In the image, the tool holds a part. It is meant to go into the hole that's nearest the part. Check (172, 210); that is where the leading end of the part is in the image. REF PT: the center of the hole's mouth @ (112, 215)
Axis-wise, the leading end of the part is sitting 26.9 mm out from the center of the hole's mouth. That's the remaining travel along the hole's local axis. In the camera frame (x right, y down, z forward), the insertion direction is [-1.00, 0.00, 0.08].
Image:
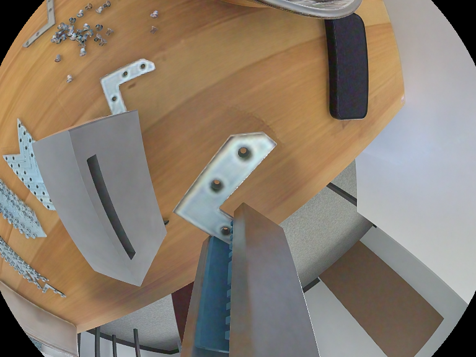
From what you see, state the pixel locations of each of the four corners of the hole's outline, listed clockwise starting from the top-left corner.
(86, 159), (95, 153), (135, 252), (131, 260)
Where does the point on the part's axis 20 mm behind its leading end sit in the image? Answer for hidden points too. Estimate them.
(221, 208)
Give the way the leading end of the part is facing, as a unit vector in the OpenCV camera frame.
[-0.99, 0.09, 0.07]
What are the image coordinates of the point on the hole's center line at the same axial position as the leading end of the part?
(164, 221)
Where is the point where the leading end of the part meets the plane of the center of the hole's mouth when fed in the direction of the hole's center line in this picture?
(122, 206)
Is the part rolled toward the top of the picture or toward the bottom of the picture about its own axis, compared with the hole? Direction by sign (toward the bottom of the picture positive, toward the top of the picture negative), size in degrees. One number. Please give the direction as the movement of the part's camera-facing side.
-1
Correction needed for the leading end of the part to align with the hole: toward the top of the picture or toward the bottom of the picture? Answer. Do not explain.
Down
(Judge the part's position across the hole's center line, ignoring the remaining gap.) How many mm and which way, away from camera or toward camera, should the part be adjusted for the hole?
6.8 mm toward the camera.
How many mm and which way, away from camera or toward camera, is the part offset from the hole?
6.8 mm away from the camera.
